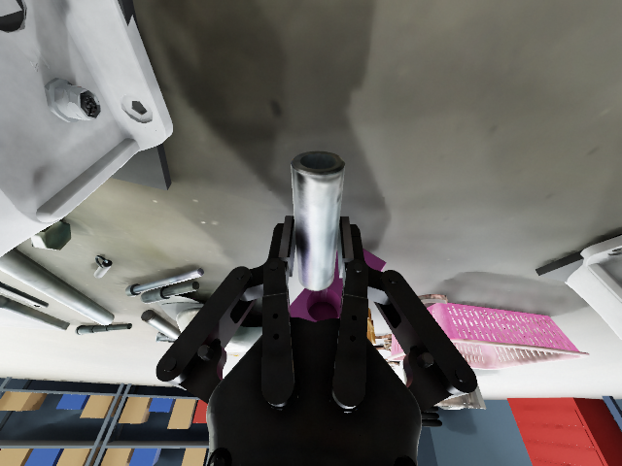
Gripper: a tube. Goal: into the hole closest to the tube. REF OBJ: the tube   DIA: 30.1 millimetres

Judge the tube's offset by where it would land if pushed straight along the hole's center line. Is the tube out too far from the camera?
Yes

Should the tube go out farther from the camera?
No

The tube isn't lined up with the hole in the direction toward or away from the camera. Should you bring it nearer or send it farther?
Nearer

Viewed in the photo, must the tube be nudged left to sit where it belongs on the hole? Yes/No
No

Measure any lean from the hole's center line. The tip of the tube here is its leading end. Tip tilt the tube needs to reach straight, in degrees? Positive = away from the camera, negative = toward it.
+12°
